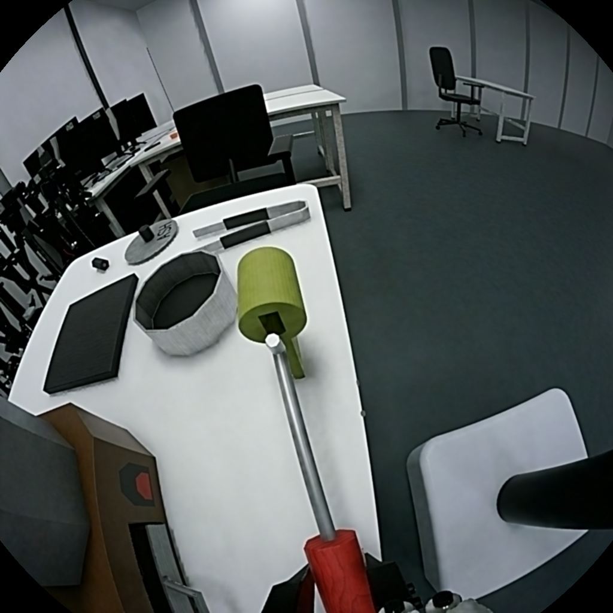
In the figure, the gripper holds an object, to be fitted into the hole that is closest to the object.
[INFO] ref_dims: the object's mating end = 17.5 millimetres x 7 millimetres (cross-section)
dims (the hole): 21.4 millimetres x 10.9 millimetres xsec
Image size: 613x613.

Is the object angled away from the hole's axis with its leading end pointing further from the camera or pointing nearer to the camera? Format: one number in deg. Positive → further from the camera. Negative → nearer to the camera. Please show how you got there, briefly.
If it were straight, the object would be seen about 57° from end-on
It's seen about 66° from end-on
Its rear end leans 66 - 57 = 9° further from the camera, so its leading end points nearer to the camera
Answer: -9

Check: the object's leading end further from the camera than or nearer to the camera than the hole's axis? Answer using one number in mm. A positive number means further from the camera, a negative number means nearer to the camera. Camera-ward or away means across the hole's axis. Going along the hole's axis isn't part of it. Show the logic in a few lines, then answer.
Leading end at (275, 340), hole at (273, 325)
Gap along the axis ≈ 12.0 mm
Pushed straight in, it lands at (272, 321)
Its miss has a component of 3.2 px nearer to the camera
Scale that way ≈ 1.09 px/mm
Offset = 3.2 / 1.09 = 2.9 mm
Answer: -2.9

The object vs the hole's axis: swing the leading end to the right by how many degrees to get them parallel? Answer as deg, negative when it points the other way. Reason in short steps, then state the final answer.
Leading end at (275, 340)
50 mm back along its center line: (298, 436)
If it were straight, that would be at (290, 436)
The difference has a component of 8.5 px to the right
At about 2.27 px/mm, that's 8.5 / 2.27 = 3.7 mm
Its rear end leans asin(3.7 / 50) = 4° that way, so its leading end points to the left
Answer: 4

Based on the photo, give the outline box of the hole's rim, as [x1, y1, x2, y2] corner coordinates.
[258, 311, 285, 336]

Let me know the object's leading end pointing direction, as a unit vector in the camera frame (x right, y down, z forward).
[-0.25, -0.83, 0.50]

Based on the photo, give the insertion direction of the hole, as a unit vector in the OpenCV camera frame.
[-0.18, -0.76, 0.63]

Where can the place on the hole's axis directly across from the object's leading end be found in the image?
(275, 343)
